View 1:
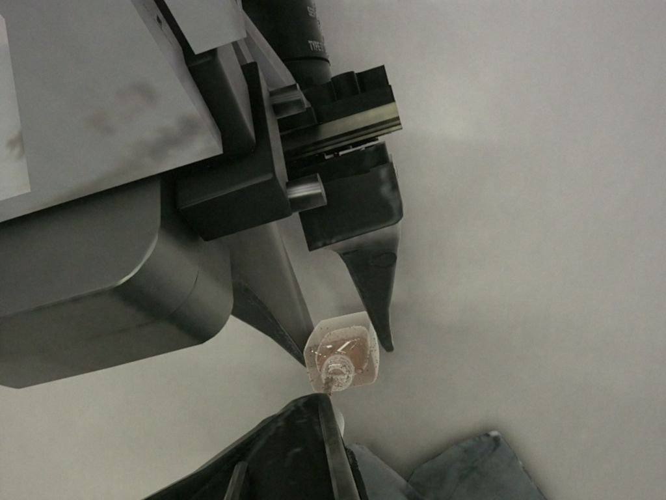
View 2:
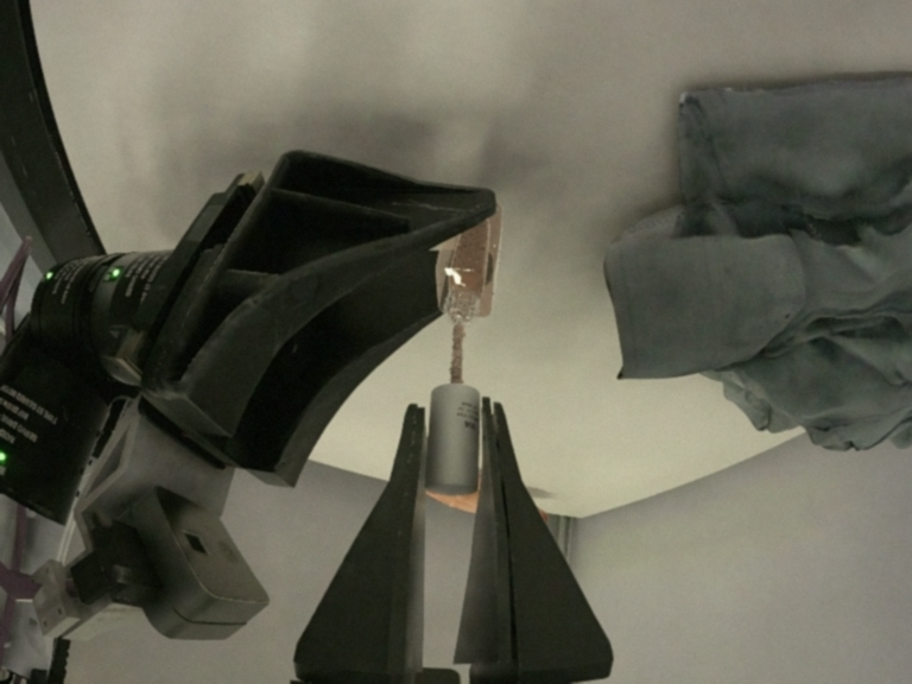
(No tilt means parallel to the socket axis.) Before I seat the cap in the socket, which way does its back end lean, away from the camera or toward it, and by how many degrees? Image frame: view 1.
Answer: Away from the camera, by 5 degrees.
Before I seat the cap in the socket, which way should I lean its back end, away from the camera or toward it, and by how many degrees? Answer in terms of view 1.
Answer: Toward the camera, by 5 degrees.
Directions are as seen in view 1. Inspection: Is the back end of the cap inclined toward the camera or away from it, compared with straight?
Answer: The back end is inclined 5° away from the camera.
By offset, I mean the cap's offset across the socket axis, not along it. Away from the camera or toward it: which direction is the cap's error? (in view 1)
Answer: Away from the camera.
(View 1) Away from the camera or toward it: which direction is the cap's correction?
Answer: Toward the camera.
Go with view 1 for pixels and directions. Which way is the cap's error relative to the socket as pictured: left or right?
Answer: Left
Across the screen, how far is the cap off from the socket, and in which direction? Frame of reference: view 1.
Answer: 1.6 mm to the left
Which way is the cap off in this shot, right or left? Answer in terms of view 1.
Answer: It's off to the left.
